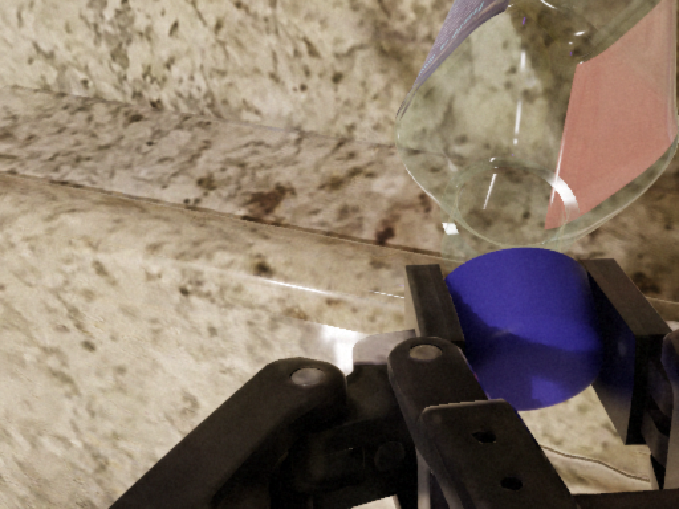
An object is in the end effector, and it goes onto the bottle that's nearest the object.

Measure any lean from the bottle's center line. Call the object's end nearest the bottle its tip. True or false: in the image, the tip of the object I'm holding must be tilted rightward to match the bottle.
True

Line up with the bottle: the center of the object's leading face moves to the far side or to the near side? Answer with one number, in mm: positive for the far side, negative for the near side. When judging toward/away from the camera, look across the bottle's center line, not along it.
+1.3

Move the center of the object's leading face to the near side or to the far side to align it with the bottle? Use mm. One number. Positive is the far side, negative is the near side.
+1.3

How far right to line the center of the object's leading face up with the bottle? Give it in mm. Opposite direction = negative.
-4.4

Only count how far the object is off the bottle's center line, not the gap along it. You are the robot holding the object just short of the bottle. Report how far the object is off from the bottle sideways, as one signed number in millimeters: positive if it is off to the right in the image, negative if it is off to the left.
+4.4 mm

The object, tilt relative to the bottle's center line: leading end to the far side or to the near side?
near side

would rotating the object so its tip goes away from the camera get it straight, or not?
yes

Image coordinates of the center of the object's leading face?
(510, 295)

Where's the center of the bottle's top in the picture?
(498, 255)

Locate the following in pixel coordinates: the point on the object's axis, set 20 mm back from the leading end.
(527, 380)

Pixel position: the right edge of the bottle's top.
(557, 269)

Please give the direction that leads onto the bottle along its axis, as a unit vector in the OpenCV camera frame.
[0.30, -0.64, 0.71]

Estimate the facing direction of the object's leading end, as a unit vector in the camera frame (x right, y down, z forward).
[-0.02, -0.76, 0.64]

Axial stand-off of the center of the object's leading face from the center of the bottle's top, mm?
12.7 mm

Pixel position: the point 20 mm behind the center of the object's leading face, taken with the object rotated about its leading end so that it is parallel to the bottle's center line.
(494, 367)

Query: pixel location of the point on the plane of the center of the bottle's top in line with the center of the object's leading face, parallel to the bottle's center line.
(519, 255)
